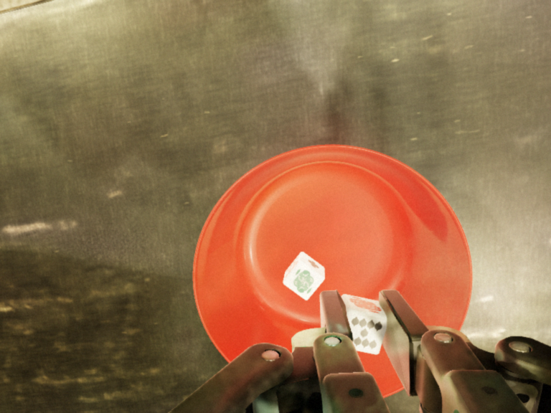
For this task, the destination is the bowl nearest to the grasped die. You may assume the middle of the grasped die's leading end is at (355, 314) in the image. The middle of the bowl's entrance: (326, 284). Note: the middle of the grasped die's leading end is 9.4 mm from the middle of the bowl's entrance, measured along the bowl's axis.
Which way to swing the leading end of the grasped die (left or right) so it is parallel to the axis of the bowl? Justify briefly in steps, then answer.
Leading end at (355, 314)
10 mm back along its center line: (360, 325)
If it were straight, that would be at (357, 326)
The difference has a component of 2.8 px right
At about 2.64 px/mm, that's 2.8 / 2.64 = 1.1 mm
Its back end leans asin(1.1 / 10) = 6° that way, so its leading end points left
Final answer: right

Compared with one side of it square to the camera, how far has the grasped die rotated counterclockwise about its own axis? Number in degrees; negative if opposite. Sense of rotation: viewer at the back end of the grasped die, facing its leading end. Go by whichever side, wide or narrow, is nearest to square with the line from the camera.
-35

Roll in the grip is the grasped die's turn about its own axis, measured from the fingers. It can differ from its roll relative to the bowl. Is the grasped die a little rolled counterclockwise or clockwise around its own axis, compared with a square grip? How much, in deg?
clockwise, 14°

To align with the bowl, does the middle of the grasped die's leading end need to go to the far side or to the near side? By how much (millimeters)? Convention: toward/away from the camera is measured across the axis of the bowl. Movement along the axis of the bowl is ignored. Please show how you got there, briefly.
Leading end at (355, 314), bowl at (326, 284)
Gap along the axis ≈ 9.4 mm
Pushed straight in, it lands at (354, 304)
Its miss has a component of 21.4 px to the far side
Scale that way ≈ 2.17 px/mm
Offset = 21.4 / 2.17 = 9.9 mm
Final answer: near side, 9.9 mm

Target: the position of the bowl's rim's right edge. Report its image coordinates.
(470, 274)

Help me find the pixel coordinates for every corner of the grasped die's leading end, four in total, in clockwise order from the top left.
(341, 292), (380, 300), (370, 335), (332, 328)

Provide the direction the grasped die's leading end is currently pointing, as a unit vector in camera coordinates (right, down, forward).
[0.01, -0.19, 0.98]

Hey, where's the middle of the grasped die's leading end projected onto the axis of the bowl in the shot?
(326, 293)

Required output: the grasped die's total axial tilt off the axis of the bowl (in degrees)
6°
